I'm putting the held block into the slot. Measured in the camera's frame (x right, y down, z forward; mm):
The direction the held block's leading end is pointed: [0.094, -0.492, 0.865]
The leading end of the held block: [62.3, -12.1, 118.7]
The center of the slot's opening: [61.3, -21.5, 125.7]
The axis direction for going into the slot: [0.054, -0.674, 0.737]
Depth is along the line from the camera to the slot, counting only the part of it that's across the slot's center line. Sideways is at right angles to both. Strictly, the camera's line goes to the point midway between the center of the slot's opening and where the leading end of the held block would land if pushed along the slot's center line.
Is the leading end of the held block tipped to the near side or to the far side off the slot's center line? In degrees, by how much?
Far side, 11.5°

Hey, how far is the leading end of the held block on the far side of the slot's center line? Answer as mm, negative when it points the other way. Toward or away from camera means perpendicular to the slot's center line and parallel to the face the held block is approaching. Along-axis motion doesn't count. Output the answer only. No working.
2.7

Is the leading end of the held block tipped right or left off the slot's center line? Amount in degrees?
Left, 6.1°
